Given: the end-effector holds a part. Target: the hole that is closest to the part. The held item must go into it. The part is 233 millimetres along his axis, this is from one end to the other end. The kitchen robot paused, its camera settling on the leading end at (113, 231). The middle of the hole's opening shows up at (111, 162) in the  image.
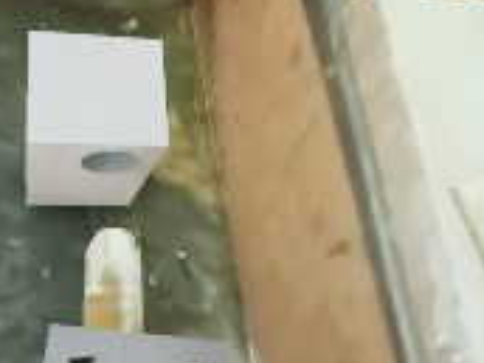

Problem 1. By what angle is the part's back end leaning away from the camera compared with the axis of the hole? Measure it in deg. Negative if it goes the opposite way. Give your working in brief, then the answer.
If it were straight, the part would be seen about 78° from end-on
It's seen about 78° from end-on
Its back end leans 78 - 78 = 0°
=> 0
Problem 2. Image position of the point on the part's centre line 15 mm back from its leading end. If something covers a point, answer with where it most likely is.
(113, 276)
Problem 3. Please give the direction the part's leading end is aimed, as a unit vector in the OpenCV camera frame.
[-0.02, -0.95, 0.31]
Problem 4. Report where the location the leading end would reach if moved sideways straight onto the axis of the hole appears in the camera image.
(113, 233)
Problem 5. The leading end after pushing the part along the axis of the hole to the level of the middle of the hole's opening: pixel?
(111, 159)
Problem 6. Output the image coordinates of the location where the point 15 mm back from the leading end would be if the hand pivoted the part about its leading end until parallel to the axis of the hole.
(114, 275)
